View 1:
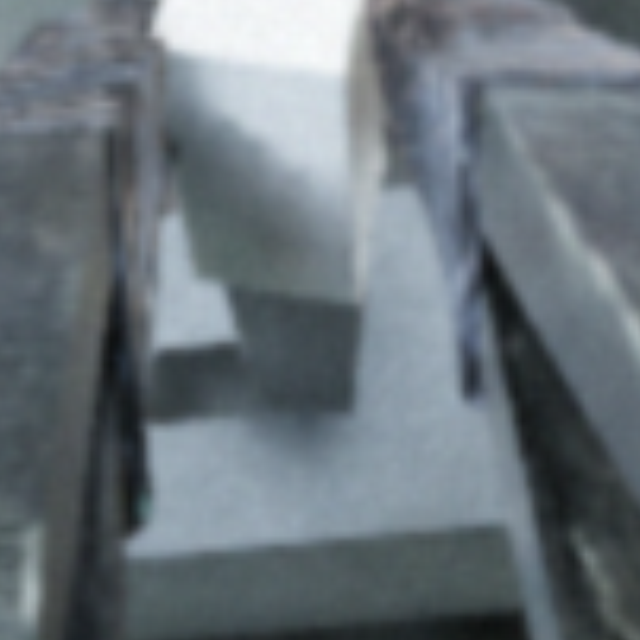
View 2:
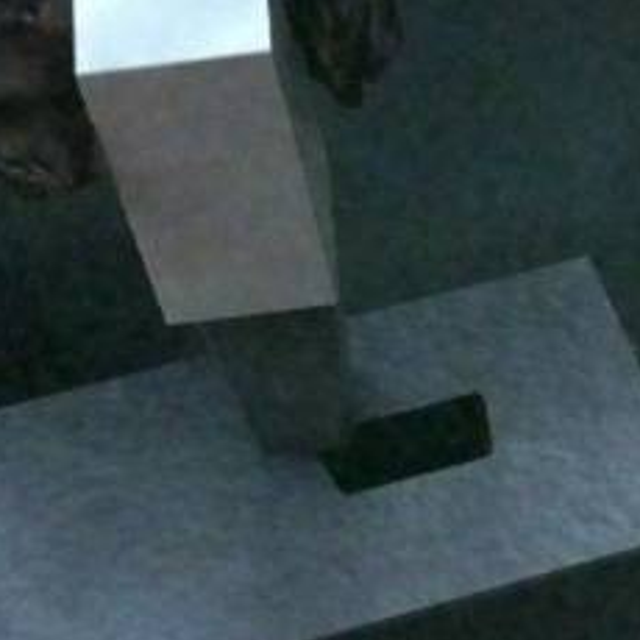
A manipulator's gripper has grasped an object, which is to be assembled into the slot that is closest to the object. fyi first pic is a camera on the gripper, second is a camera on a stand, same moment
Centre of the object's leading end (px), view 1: (309, 386)
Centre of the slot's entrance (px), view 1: (225, 379)
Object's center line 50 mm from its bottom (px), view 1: (277, 105)
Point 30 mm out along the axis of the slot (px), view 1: (148, 284)
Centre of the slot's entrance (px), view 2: (407, 444)
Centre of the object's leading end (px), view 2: (307, 436)
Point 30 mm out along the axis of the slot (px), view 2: (397, 212)
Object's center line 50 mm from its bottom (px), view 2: (209, 117)
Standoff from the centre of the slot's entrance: 2 mm
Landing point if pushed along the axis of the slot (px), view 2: (309, 451)
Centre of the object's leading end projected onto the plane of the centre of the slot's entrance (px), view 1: (313, 392)
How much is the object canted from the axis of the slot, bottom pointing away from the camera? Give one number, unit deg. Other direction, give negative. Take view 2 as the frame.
+10
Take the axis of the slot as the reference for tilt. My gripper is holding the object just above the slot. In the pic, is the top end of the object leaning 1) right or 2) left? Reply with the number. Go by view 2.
2
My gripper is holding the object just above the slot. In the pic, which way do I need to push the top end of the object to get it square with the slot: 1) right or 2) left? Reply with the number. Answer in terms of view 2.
1
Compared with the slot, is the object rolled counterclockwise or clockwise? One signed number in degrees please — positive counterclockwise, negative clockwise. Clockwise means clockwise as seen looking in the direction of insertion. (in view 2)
-13
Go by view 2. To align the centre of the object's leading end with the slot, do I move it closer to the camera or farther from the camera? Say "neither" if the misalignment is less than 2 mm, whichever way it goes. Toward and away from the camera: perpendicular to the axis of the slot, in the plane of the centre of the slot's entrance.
neither
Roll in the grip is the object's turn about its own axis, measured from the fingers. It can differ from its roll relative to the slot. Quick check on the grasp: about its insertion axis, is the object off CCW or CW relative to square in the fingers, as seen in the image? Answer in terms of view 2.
CW
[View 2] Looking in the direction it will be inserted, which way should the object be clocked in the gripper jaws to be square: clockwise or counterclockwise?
Counterclockwise
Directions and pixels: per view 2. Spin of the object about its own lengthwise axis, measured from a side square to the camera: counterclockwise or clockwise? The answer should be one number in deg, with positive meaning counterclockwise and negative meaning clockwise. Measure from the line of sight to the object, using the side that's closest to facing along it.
-11
